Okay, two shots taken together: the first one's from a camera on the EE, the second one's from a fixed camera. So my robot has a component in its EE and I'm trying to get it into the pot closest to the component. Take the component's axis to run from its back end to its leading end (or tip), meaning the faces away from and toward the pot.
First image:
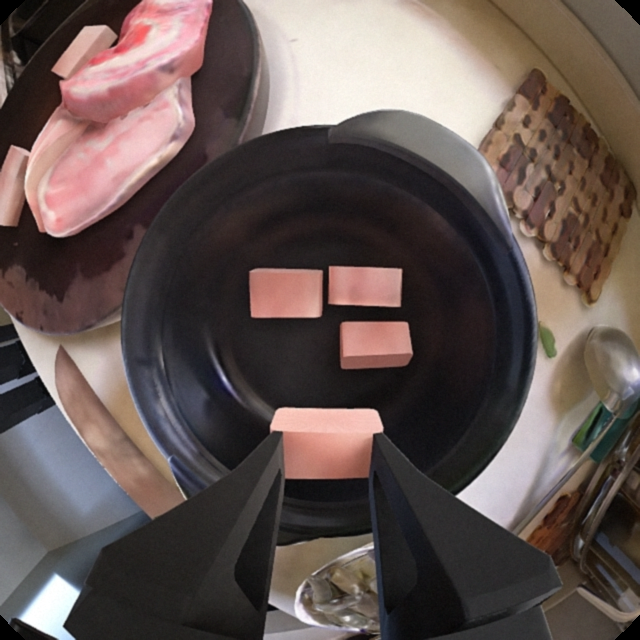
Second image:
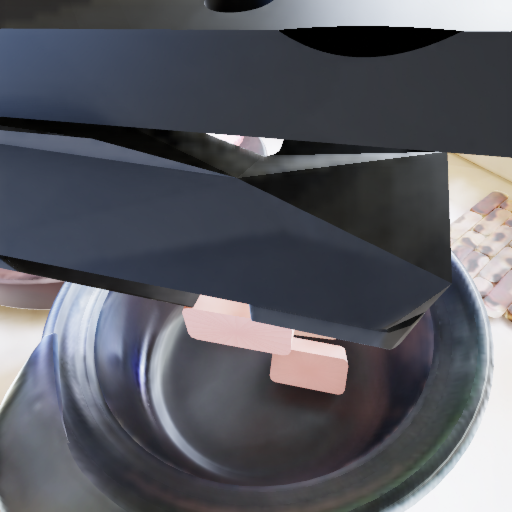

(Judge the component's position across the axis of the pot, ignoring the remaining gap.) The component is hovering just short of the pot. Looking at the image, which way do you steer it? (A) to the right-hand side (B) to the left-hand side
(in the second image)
A

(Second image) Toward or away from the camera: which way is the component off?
Toward the camera

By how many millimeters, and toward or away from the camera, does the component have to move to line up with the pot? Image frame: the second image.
27 mm away from the camera.

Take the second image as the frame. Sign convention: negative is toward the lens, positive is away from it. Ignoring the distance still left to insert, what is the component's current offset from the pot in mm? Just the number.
-27
